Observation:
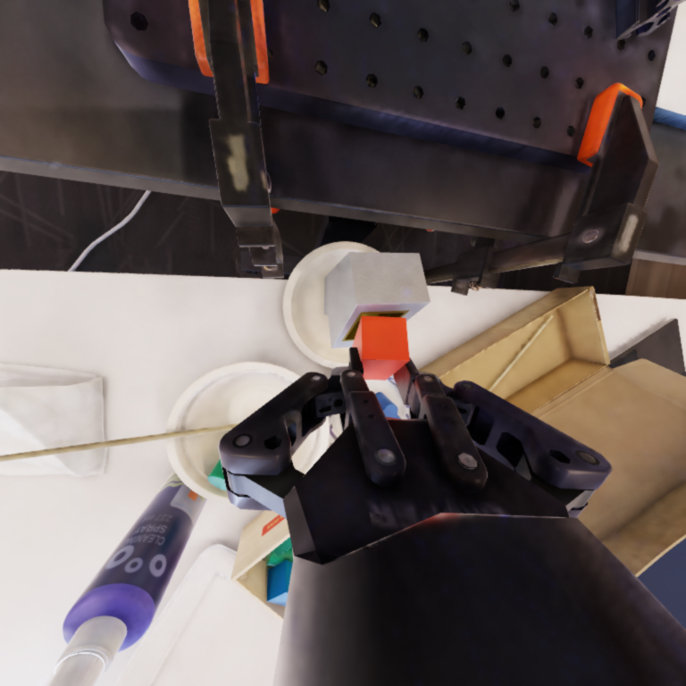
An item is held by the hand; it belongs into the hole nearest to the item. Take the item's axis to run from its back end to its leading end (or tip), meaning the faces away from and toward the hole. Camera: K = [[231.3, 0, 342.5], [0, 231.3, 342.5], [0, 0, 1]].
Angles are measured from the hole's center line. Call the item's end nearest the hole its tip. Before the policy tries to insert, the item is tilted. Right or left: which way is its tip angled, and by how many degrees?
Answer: Right, 6.5 degrees

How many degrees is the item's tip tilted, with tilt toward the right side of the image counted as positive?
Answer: 6.5°

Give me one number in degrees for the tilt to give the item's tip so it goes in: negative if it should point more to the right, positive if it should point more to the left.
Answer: +6.5°

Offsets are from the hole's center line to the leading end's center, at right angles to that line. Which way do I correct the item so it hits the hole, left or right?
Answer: left

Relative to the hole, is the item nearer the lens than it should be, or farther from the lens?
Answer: Nearer

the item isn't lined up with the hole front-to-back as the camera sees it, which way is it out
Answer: forward, toward the camera

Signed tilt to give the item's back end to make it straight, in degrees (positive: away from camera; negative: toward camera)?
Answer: +7.3°

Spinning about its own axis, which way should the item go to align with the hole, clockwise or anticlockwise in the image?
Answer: It should go clockwise.

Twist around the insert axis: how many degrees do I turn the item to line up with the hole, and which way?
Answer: 6.7°, clockwise

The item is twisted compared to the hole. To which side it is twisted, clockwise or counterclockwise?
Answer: Counterclockwise
